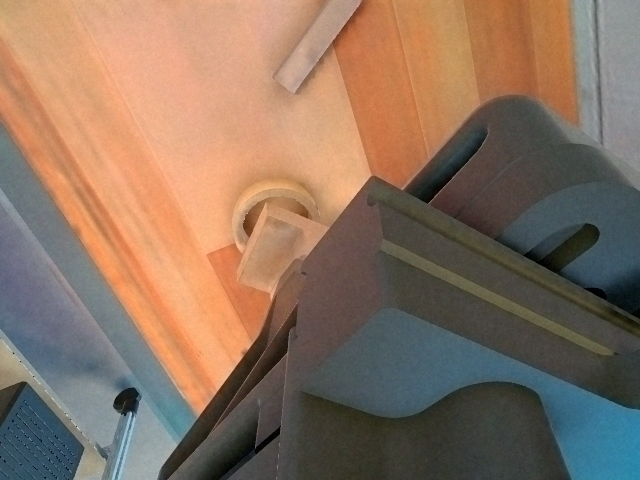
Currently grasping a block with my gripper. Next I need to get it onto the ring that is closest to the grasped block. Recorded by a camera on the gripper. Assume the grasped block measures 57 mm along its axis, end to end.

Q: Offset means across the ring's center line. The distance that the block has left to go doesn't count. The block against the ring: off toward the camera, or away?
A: toward the camera
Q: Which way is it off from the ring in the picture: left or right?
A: Right
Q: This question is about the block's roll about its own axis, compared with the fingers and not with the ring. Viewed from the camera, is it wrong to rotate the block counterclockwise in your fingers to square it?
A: Yes
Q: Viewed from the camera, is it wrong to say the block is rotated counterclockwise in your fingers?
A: No
